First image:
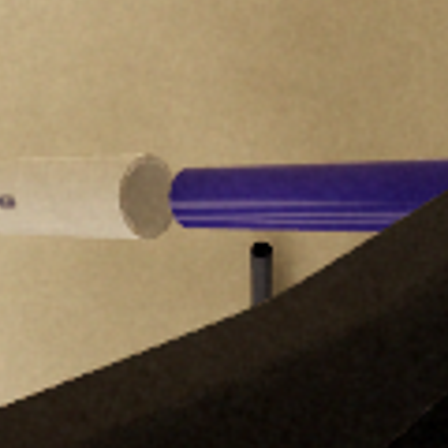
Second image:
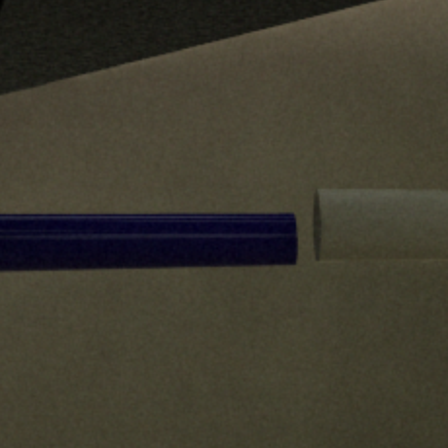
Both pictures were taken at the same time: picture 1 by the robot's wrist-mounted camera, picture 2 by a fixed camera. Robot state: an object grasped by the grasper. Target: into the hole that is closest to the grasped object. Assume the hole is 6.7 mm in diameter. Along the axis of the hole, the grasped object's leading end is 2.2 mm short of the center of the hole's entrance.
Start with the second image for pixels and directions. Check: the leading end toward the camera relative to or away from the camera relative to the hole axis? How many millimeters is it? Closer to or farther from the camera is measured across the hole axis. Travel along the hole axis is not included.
3.1 mm away
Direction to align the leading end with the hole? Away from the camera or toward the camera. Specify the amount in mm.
3.1 mm toward
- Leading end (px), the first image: (190, 197)
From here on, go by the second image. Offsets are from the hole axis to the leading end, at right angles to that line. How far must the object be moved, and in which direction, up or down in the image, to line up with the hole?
1.6 mm up
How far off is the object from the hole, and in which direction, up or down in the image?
1.6 mm down
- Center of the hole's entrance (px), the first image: (149, 197)
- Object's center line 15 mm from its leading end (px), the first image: (315, 196)
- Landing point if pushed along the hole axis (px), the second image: (314, 239)
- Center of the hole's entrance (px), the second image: (317, 225)
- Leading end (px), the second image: (294, 239)
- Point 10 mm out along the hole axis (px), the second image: (227, 225)
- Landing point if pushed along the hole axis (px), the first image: (173, 197)
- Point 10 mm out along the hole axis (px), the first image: (228, 197)
